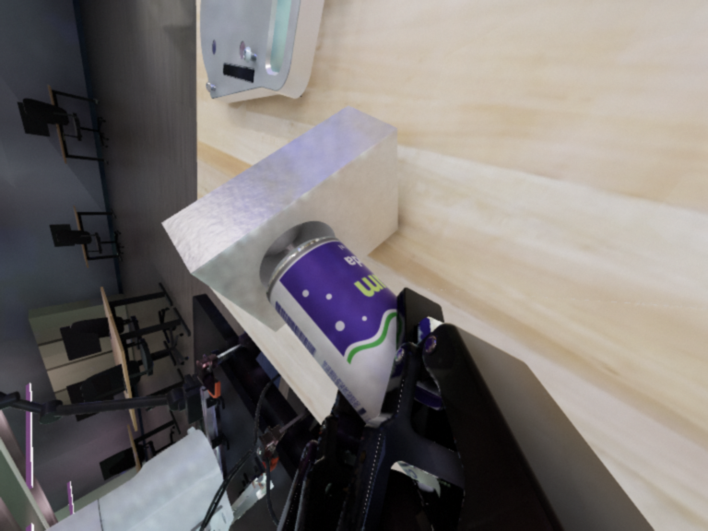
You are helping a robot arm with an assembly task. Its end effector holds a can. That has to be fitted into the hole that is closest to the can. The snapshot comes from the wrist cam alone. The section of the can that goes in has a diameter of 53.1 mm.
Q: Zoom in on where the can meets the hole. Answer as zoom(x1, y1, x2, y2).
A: zoom(150, 110, 490, 450)
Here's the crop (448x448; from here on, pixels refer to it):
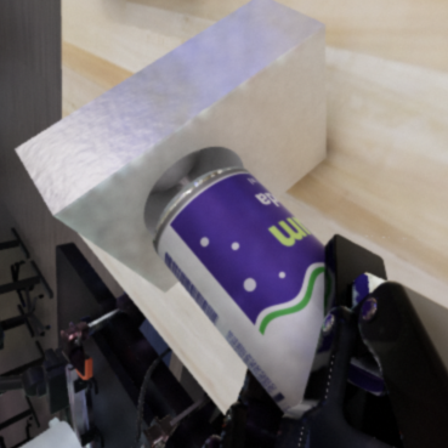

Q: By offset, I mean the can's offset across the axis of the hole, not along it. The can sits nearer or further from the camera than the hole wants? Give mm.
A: Nearer, 4 mm.

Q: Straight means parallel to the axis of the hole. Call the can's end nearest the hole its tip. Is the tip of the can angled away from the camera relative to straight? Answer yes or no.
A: no

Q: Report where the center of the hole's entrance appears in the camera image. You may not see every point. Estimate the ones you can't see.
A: [198, 197]

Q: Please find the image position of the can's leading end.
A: [199, 205]

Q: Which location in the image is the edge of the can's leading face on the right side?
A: [237, 172]

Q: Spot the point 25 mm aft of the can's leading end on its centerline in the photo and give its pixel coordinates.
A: [235, 245]

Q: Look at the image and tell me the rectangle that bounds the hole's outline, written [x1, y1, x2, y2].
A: [143, 146, 244, 241]

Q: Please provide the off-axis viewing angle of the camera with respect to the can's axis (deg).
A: 64

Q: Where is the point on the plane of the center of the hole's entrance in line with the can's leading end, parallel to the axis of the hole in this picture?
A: [191, 197]

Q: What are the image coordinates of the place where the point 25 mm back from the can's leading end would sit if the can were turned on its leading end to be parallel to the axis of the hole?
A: [233, 242]

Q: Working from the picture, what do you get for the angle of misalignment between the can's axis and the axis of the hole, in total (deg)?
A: 11
